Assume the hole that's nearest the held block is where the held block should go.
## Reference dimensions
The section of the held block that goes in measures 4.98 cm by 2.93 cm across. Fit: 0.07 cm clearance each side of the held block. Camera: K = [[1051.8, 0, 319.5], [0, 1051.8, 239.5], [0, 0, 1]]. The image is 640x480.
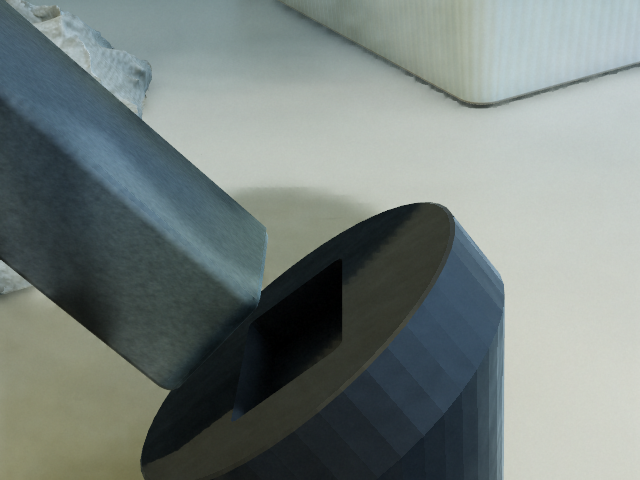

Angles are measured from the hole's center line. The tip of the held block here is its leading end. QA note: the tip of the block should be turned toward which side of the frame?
Left
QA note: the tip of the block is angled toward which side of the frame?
Right
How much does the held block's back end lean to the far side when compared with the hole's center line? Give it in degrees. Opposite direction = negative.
3
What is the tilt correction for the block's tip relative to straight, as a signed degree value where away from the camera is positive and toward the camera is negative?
+3°
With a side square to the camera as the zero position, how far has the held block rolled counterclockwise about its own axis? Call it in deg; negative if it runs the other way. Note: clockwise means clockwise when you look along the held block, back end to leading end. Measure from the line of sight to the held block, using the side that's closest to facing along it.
-21
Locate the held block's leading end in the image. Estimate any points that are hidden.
[227, 310]
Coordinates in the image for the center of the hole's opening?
[290, 333]
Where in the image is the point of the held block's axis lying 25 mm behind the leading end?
[144, 241]
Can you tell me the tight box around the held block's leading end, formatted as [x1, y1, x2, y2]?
[173, 236, 273, 397]
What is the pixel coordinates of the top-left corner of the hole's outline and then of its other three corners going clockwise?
[249, 323], [342, 255], [342, 345], [230, 424]
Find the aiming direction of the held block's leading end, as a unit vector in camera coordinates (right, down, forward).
[0.73, 0.64, 0.22]
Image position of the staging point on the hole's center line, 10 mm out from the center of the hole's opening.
[263, 302]
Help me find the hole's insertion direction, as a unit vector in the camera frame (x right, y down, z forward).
[0.62, 0.74, 0.26]
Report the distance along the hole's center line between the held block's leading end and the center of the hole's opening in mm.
14 mm
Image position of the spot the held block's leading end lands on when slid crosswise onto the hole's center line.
[253, 290]
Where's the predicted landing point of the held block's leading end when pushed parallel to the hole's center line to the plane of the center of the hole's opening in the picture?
[265, 352]
